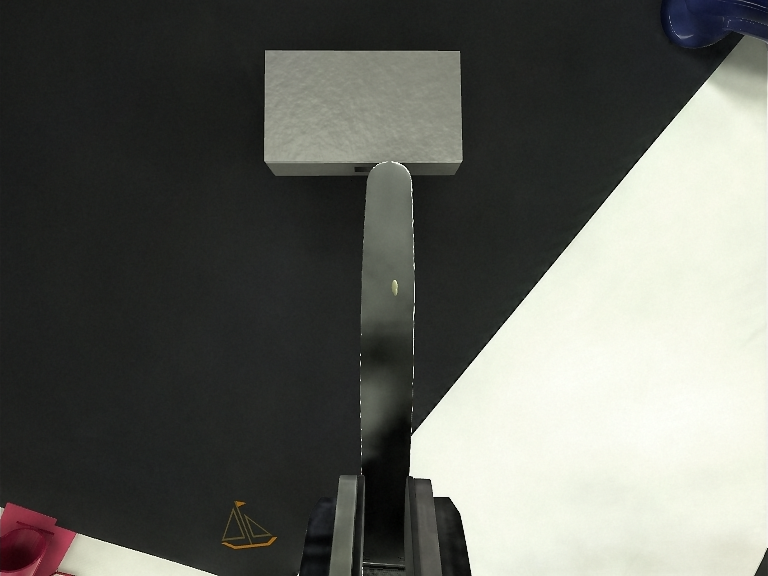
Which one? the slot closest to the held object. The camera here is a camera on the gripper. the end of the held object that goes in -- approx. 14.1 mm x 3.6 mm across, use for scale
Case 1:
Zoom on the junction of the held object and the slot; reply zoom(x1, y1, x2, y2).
zoom(250, 70, 510, 330)
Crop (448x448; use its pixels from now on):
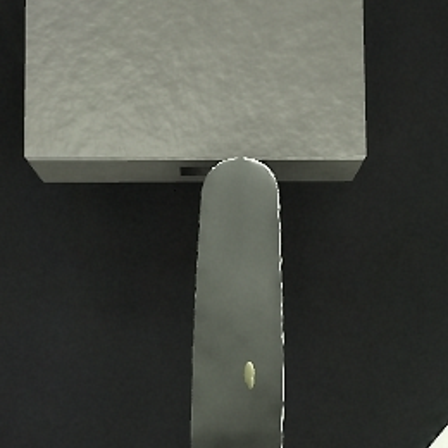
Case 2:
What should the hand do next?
Swing the held object's tail end 6 degrees toward the viewer, pivoting on its leading end. Roll it 6 degrees clockwise, as seen from its tail end. Shift the held object 3 mm to the left and 8 mm away from the viewer. Then slide it straight in.
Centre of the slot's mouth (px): (223, 171)
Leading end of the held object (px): (240, 160)
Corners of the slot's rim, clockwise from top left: (178, 166), (268, 166), (266, 175), (180, 176)
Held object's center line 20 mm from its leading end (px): (240, 286)
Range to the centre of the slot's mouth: 12.5 cm
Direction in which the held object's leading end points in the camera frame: [0.01, -1.00, -0.04]
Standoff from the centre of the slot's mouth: 1 mm
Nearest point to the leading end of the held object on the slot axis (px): (223, 178)
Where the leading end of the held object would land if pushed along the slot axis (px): (240, 153)
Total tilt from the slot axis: 6 degrees
